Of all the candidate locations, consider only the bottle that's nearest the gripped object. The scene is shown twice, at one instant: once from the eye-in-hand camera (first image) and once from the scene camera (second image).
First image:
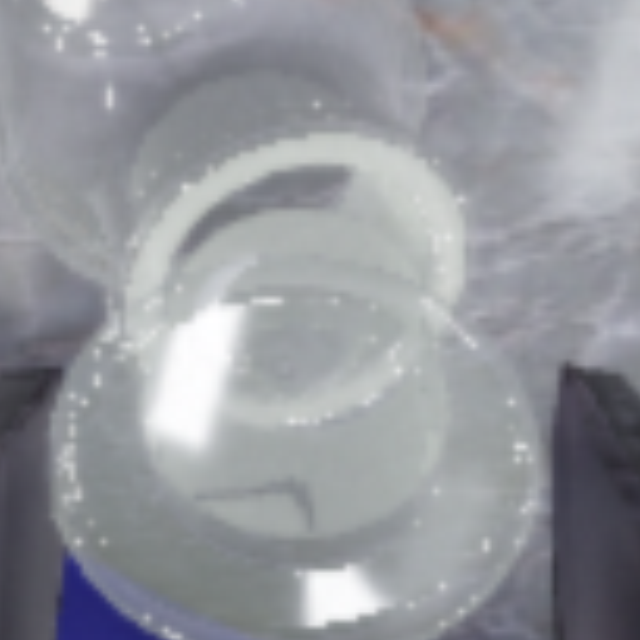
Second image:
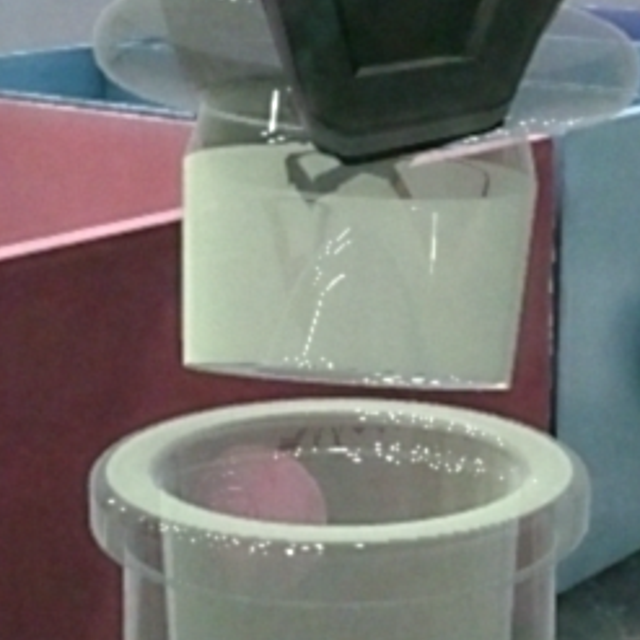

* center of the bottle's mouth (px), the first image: (300, 287)

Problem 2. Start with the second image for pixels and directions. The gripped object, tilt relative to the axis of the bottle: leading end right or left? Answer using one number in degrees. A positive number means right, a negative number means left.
-4

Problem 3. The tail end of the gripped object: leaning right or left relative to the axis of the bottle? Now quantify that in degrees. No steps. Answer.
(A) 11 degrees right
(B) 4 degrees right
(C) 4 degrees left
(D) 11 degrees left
B
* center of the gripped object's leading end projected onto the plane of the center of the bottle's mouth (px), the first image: (280, 285)
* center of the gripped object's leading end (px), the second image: (346, 376)
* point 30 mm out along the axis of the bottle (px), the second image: (340, 23)

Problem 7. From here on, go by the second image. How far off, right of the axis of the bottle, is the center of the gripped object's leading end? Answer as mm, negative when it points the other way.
+0.4
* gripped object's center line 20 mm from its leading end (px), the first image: (294, 462)
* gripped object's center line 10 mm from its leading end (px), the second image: (356, 231)
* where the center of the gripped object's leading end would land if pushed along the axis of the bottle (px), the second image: (346, 455)
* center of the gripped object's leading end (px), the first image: (298, 323)

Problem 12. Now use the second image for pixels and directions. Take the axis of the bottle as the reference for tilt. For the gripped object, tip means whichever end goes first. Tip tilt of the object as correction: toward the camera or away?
As correction, the tip should be tilted 18° away from the camera.

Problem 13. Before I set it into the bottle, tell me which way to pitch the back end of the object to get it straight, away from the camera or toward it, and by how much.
Toward the camera by 18°
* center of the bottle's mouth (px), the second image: (341, 464)
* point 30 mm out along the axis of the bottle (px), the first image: (410, 515)

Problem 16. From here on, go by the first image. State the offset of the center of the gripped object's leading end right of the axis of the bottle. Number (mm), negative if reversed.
-1.6

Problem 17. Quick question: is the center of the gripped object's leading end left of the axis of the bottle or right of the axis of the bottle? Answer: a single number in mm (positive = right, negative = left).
-1.6

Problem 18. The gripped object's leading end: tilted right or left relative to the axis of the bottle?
right
